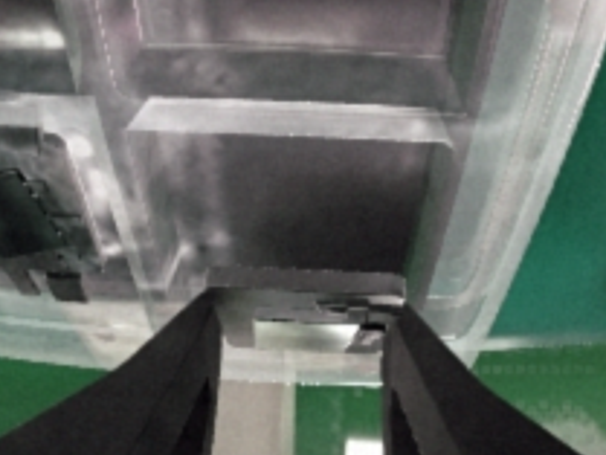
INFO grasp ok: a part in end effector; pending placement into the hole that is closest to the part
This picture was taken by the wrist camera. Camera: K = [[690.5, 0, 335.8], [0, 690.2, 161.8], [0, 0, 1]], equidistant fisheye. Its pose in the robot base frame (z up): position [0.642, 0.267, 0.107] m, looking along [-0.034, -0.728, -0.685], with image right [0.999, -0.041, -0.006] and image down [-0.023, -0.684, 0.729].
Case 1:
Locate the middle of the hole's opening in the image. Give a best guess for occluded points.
(291, 272)
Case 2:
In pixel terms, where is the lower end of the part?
(304, 307)
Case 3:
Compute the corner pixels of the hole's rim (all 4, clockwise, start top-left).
(127, 131), (458, 145), (399, 360), (182, 351)
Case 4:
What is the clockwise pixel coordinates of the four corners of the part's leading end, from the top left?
(203, 263), (407, 273), (379, 338), (229, 331)
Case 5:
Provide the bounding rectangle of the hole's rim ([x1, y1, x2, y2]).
[127, 131, 458, 360]
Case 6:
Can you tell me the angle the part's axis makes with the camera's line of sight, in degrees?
73°
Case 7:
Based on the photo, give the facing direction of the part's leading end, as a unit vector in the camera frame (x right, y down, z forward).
[0.03, -0.88, 0.48]
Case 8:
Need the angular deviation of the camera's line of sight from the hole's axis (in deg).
56°
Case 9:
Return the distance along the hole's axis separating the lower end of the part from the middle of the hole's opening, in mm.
5.7 mm
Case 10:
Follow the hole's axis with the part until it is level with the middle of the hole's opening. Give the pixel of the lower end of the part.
(305, 278)
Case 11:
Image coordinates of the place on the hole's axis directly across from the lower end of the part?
(289, 300)
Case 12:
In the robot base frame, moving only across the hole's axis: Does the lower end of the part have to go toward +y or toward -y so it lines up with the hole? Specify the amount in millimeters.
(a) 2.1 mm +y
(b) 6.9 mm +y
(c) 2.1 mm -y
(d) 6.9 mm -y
a
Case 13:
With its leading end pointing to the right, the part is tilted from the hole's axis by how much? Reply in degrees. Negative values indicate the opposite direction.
0
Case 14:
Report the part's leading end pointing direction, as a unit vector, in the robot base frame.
[0.03, 0.25, -0.97]
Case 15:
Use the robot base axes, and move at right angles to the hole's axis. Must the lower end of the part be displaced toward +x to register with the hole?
No
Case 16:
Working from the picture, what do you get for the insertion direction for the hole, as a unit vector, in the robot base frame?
[0.00, 0.00, -1.00]
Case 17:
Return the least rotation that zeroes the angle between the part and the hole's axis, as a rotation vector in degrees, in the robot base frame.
[-14, 2, 0]
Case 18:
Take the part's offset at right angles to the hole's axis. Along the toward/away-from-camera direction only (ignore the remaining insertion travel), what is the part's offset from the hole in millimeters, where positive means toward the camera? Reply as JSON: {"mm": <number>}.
{"mm": -1.9}
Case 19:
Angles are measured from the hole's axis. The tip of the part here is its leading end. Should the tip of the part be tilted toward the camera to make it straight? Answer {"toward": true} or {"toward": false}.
{"toward": false}
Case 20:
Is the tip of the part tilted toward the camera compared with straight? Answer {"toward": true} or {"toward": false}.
{"toward": true}
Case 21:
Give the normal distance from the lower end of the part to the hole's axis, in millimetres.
3.2 mm
